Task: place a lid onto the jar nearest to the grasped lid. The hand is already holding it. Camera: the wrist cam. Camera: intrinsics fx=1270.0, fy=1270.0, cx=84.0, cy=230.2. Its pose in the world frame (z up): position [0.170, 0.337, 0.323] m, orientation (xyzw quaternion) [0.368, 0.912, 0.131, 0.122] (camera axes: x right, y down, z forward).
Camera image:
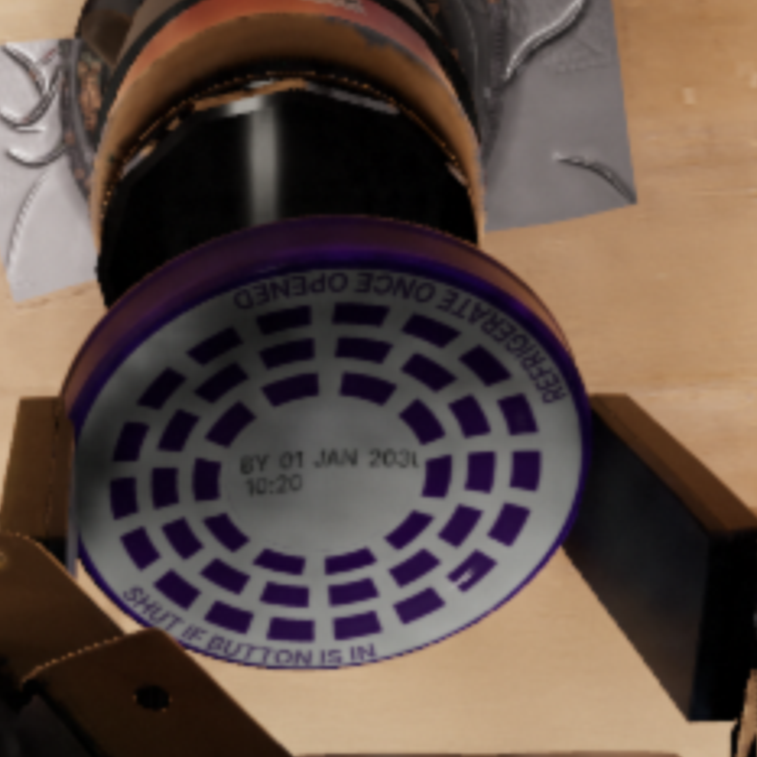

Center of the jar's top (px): [286, 277]
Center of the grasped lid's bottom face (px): [313, 442]
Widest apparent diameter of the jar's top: 391 px
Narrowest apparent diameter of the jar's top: 355 px
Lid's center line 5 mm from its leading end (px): [319, 467]
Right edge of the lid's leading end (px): [579, 412]
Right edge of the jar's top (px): [486, 264]
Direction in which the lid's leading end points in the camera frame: [0.00, -0.49, 0.87]
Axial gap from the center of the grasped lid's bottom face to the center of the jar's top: 40.7 mm

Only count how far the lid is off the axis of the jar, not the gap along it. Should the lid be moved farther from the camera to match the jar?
No

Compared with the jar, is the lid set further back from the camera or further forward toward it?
Further back

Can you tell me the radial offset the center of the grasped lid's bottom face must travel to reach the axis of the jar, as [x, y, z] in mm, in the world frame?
[-2.8, -6.7, 0.0]

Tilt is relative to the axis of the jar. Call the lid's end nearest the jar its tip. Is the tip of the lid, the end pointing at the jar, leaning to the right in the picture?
No

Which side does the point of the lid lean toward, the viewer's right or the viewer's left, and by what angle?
The viewer's left, 6°

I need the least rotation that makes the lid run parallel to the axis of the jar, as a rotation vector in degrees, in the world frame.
[12, -2, 0]

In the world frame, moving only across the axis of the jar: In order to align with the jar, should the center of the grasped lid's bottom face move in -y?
Yes

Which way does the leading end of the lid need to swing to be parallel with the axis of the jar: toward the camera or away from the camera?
Away
